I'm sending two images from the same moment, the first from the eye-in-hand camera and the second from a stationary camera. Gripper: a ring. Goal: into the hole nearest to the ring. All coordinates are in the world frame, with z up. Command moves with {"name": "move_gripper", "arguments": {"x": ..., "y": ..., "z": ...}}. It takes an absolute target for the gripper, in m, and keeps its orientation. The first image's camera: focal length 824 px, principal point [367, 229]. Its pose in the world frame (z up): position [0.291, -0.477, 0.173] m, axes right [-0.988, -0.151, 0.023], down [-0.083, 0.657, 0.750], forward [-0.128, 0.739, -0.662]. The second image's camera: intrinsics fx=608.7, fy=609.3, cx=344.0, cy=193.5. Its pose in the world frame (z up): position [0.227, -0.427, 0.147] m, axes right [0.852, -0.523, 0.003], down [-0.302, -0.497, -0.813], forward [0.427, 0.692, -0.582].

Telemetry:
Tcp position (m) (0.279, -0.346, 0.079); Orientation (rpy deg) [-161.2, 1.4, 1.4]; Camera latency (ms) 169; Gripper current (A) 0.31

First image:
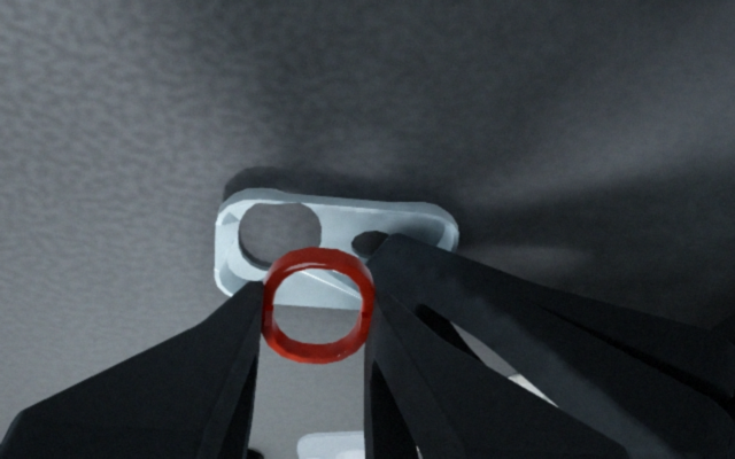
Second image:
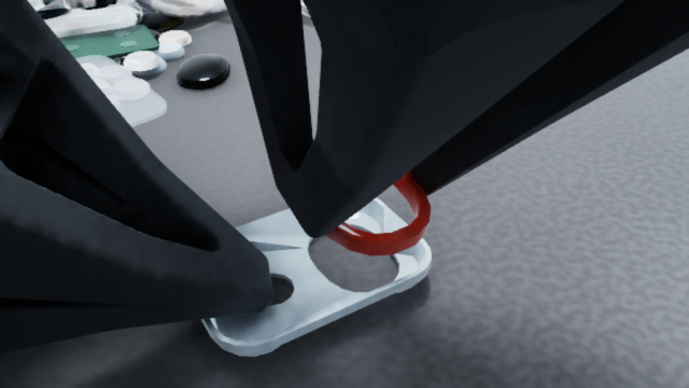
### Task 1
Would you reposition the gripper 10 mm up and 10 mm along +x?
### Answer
{"name": "move_gripper", "arguments": {"x": 0.289, "y": -0.346, "z": 0.089}}

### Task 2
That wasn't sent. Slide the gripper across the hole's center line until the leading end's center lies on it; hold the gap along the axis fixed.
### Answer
{"name": "move_gripper", "arguments": {"x": 0.274, "y": -0.332, "z": 0.079}}

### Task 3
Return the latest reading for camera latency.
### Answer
169 ms
